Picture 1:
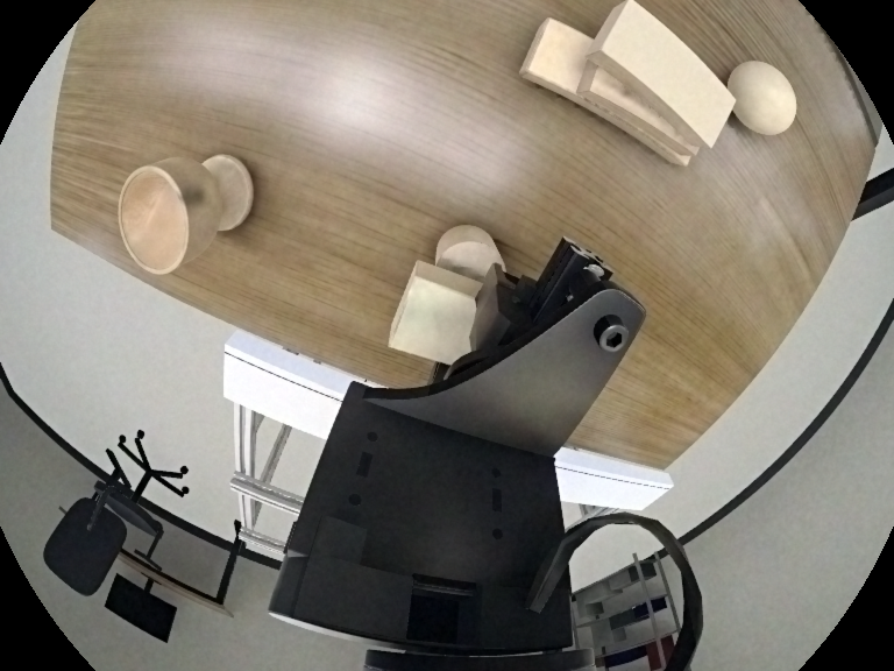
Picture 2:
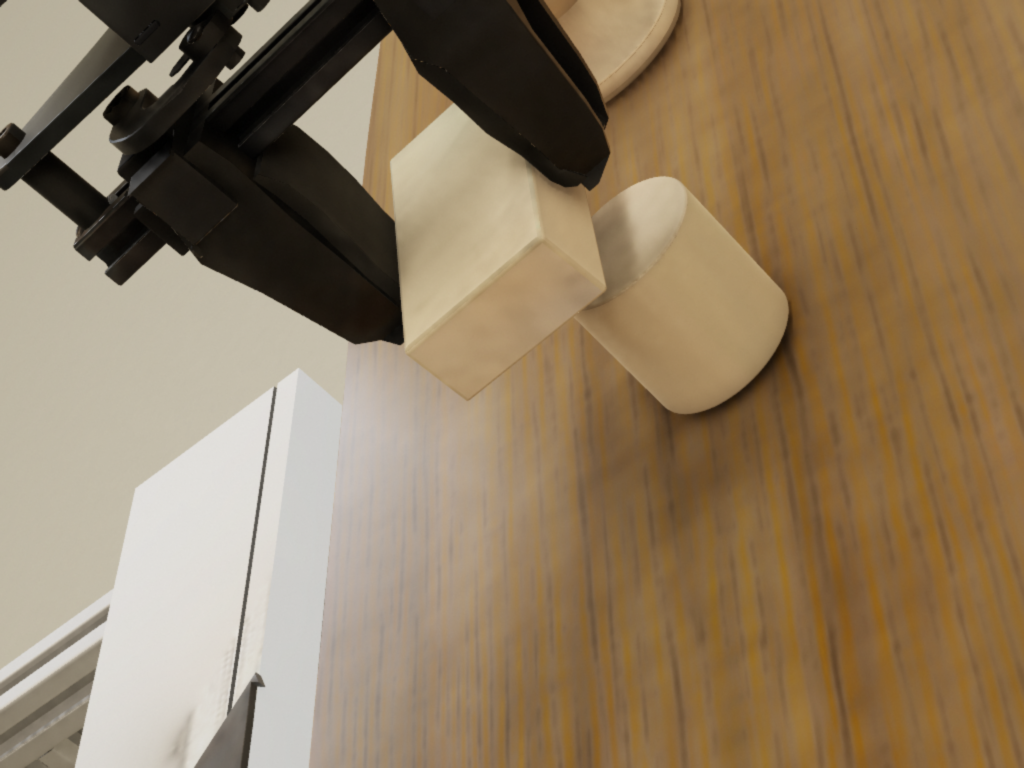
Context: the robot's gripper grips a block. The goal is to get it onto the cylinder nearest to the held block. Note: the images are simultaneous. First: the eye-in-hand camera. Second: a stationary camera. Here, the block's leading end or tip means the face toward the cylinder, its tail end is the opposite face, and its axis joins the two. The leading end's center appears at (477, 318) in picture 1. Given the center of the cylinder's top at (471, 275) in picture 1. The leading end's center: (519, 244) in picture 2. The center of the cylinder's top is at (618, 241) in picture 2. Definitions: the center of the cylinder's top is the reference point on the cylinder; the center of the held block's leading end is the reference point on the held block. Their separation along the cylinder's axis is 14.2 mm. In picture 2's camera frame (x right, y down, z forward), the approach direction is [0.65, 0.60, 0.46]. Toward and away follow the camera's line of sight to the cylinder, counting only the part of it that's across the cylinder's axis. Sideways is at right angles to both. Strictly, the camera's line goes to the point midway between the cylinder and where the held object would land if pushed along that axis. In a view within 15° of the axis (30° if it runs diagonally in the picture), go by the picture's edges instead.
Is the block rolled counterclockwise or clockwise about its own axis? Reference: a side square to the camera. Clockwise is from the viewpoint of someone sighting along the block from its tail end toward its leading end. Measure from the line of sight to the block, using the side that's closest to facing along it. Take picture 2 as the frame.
Clockwise
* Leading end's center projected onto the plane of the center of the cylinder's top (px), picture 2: (574, 297)
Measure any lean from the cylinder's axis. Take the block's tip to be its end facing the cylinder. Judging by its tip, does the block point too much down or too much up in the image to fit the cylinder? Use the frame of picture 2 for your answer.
up
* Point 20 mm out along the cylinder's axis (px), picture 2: (543, 165)
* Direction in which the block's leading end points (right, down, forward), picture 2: [0.69, 0.55, 0.47]
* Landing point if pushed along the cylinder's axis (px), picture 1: (474, 302)
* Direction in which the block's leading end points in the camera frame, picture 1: [-0.02, -0.59, 0.81]
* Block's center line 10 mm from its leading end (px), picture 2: (478, 209)
